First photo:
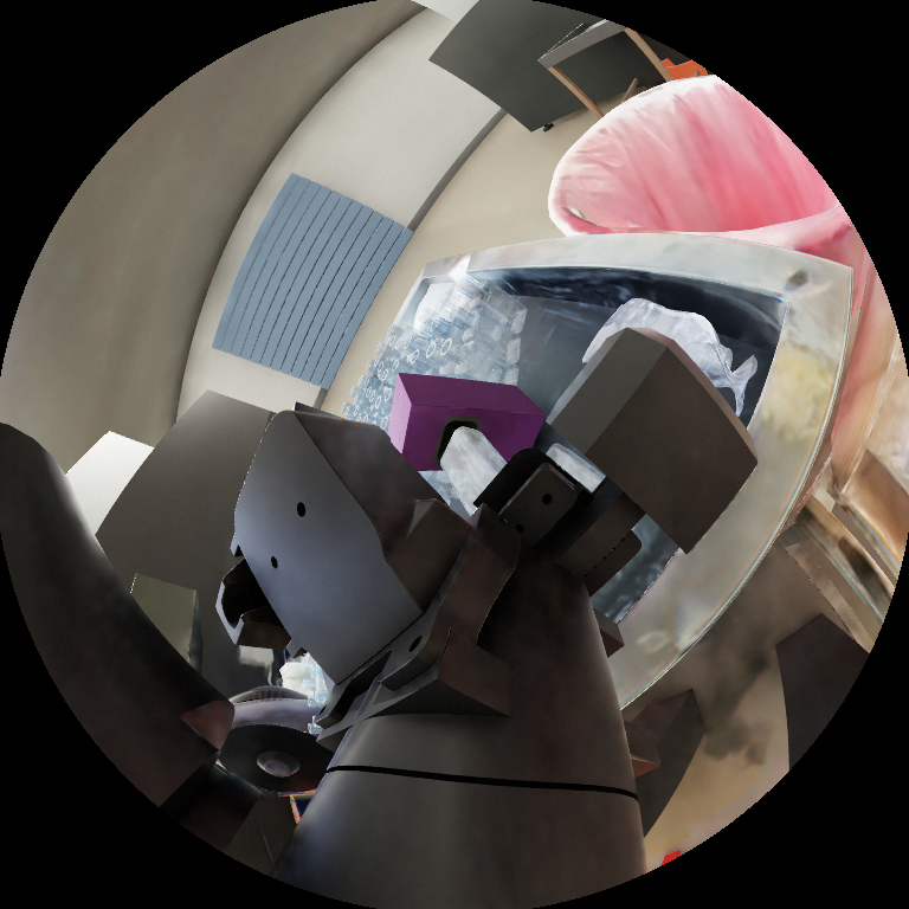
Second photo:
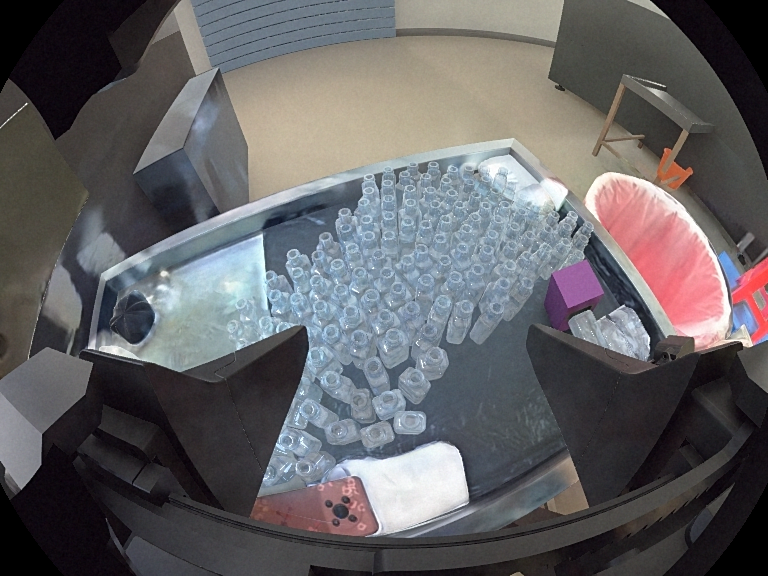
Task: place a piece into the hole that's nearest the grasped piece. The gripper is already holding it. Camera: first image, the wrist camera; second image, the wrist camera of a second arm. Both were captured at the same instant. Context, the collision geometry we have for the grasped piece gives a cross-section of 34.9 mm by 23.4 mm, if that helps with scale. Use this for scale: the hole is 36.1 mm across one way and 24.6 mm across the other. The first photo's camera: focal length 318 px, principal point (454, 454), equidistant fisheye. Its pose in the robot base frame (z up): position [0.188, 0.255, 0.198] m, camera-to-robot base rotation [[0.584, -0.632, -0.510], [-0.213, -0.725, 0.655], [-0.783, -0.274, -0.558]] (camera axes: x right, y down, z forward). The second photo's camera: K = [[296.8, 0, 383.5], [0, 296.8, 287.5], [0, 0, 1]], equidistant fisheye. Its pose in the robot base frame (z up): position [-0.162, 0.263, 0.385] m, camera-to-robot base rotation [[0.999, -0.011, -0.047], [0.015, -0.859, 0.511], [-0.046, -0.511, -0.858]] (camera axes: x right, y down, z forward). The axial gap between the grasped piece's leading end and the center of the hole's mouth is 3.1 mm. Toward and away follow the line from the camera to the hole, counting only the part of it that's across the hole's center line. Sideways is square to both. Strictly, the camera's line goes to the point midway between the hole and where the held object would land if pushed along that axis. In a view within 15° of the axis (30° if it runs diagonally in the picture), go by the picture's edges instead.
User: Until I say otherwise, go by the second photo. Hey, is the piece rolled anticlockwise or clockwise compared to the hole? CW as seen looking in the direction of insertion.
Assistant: clockwise
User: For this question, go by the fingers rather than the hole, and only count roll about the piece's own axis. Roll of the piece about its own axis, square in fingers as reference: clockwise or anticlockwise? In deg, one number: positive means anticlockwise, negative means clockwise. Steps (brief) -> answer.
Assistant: Across its leading end, its midline runs from (569, 319) to (588, 311)
Square in the fingers, that would run from (570, 318) to (586, 313)
So it's rolled about 14° anticlockwise
Answer: 14
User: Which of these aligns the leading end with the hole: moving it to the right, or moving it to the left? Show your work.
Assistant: Leading end at (579, 315), hole at (579, 312)
Gap along the axis ≈ 3.1 mm
Pushed straight in, it lands at (578, 313)
Its miss has a component of 1.9 px to the left
Scale that way ≈ 0.72 px/mm
Offset = 1.9 / 0.72 = 2.6 mm
Answer: right
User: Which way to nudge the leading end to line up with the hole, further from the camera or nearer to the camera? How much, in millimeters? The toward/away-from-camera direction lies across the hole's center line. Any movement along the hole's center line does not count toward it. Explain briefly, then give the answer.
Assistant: The second photo: leading end at (579, 315), hole at (579, 312)
The first photo: leading end at (459, 447), hole at (457, 442)
Let g be the gap along the axis, d the offset away from the second photo's camera, and s the offset to the right in the second photo
s ≈ -2.6 mm
In the second photo it looks 3.2 mm out along the axis: 0.97 g + 0.24 d = 3.2
In the first photo it looks 0.0 mm across the axis (right is positive): 0.95 d + 0.3 s = 0.0
Solving: g = 3.1 mm, d = 0.8 mm
Answer: 0.8 mm nearer
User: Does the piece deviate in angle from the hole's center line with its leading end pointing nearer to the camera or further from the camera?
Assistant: nearer
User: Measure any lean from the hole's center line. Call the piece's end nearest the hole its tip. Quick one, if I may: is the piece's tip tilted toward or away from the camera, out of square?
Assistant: Toward
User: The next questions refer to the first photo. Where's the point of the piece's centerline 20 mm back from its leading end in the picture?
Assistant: (471, 463)
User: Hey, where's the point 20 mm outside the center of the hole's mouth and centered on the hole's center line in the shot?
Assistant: (466, 460)
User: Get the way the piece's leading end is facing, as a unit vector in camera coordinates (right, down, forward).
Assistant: [-0.36, -0.55, 0.75]
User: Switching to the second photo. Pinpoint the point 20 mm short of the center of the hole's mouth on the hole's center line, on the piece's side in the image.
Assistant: (585, 326)
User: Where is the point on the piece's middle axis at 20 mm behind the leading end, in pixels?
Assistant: (585, 328)
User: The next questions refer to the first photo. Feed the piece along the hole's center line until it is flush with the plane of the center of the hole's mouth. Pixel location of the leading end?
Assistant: (458, 445)
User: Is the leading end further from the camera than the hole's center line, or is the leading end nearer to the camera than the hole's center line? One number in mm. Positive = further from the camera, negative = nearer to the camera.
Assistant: 2.8
